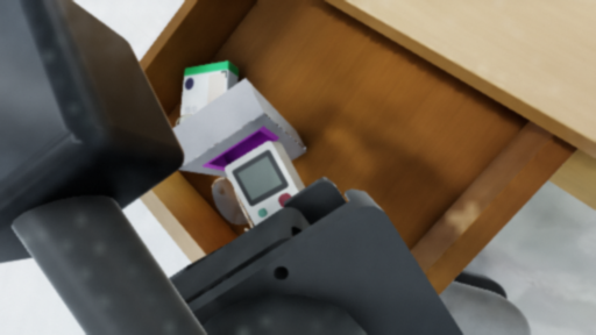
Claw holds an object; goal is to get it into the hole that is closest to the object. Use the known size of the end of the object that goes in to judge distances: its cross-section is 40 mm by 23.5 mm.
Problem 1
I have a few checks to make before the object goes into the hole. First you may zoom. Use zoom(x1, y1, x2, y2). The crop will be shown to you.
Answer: zoom(150, 80, 280, 210)
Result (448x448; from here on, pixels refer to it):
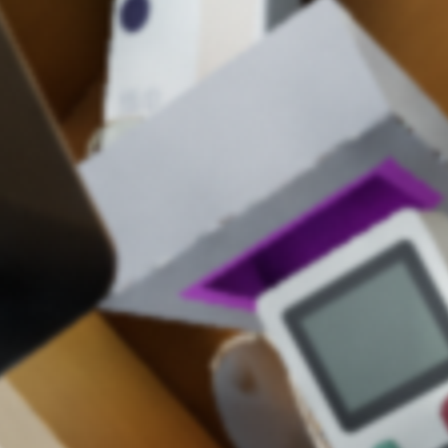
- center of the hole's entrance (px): (319, 244)
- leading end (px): (352, 252)
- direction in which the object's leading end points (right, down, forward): [-0.48, -0.88, 0.03]
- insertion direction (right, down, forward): [-0.47, -0.85, 0.23]
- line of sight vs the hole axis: 67°
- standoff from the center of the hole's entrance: 6 mm
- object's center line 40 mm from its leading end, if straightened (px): (435, 418)
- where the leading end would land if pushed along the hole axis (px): (341, 229)
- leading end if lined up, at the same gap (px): (330, 267)
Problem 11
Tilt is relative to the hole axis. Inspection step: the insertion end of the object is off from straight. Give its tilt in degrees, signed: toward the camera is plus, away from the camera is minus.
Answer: 11°
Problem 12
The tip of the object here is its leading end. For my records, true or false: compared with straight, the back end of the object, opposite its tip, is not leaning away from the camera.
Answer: False
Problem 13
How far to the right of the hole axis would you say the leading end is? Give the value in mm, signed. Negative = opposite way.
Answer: 6
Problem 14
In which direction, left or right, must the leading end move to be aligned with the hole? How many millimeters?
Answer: left, 6 mm
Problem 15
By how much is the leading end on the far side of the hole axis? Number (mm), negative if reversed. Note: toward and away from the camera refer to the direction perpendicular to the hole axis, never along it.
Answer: -2
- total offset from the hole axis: 6 mm
